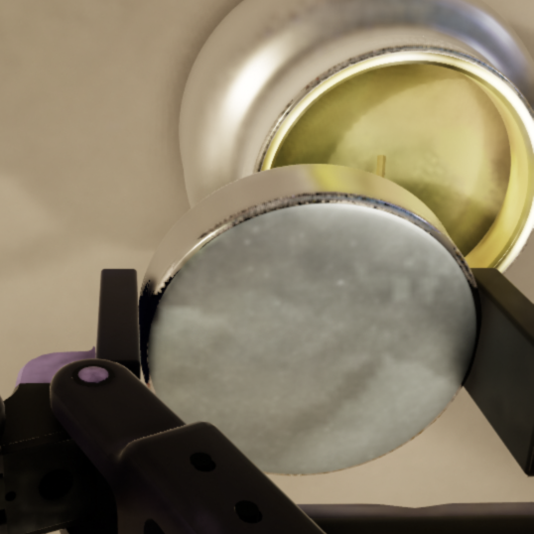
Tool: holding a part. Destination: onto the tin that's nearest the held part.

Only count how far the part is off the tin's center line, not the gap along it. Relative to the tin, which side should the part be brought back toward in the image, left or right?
Right
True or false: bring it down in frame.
False
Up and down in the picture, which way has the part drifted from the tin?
Down
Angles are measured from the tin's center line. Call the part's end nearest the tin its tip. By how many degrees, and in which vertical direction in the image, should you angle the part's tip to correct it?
6° down
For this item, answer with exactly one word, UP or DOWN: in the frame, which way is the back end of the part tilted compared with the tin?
DOWN
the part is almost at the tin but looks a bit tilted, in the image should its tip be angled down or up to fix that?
its tip should be angled down.
